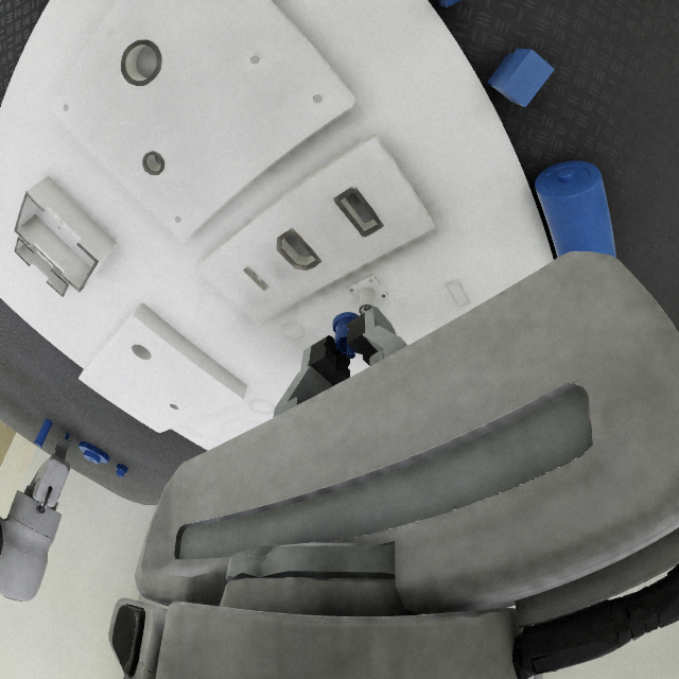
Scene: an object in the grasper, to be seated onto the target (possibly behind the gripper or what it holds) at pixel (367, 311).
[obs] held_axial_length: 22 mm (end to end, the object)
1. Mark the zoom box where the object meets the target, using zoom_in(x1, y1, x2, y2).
zoom_in(300, 260, 410, 370)
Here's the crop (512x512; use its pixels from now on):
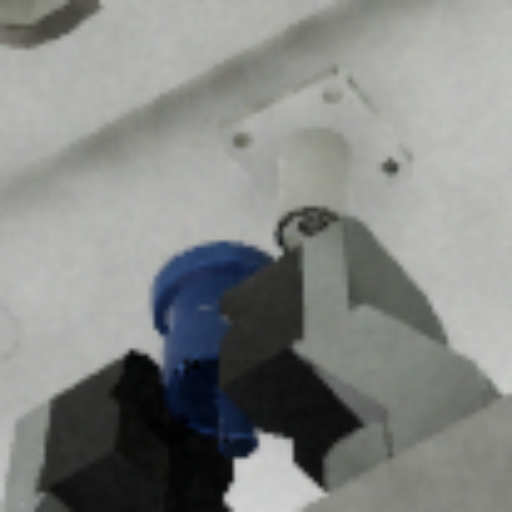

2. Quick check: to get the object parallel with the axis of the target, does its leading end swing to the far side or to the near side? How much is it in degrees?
1 degree to the near side

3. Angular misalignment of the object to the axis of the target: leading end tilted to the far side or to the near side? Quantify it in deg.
1 degree to the far side

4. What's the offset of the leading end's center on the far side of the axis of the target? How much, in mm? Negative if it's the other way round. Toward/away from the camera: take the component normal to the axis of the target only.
-1

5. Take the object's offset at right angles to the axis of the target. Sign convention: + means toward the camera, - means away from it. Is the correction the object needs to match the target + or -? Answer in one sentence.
The correction is -.

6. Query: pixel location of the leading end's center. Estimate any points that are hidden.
(218, 290)

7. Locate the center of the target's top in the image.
(313, 239)

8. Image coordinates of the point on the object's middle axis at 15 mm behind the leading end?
(232, 393)

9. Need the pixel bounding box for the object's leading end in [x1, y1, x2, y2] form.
[149, 238, 287, 338]

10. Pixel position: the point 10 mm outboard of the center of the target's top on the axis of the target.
(310, 301)

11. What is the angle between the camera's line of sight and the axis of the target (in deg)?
42

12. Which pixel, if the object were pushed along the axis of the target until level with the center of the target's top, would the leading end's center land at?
(225, 223)
